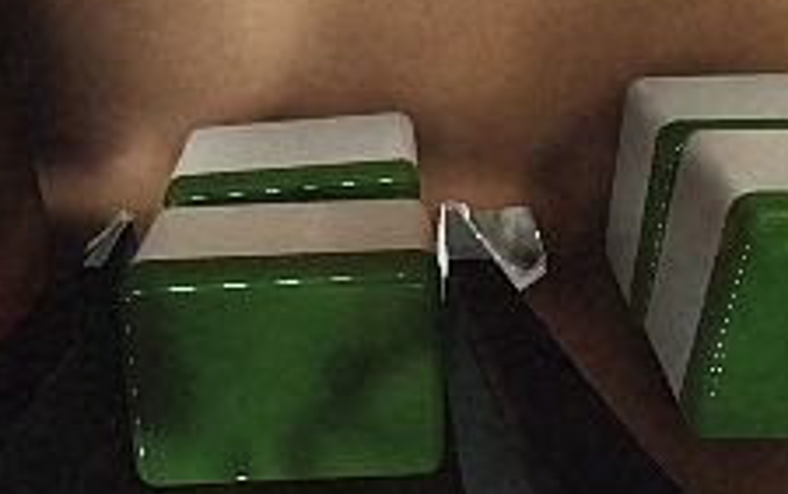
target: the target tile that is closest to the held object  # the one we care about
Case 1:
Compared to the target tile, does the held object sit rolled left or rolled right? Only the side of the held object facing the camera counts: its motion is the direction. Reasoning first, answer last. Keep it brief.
Across its leading end, its midline runs from (166, 293) to (426, 282)
Matched to the target tile, that would run from (167, 299) to (426, 275)
So it's rolled about 3° right
Answer: Right
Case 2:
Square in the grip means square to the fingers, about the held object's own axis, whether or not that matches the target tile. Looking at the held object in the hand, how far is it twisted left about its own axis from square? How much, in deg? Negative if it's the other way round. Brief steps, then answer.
Across its leading end, its midline runs from (166, 293) to (426, 282)
Square in the fingers, that would run from (166, 293) to (426, 282)
So it's rolled about 0°
Answer: 0
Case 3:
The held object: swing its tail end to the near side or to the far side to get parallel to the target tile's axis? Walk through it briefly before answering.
Leading end at (296, 287)
20 mm back along its center line: (285, 376)
If it were straight, that would be at (282, 399)
The difference has a component of 20.5 px to the near side
At about 4.98 px/mm, that's 20.5 / 4.98 = 4.1 mm
Its tail end leans asin(4.1 / 20) = 12° that way, so its leading end points to the far side
Answer: Far side
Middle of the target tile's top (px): (299, 262)
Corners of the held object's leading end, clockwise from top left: (157, 203), (425, 193), (427, 366), (175, 377)
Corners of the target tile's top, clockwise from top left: (158, 196), (418, 179), (428, 323), (194, 337)
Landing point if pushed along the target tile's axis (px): (300, 262)
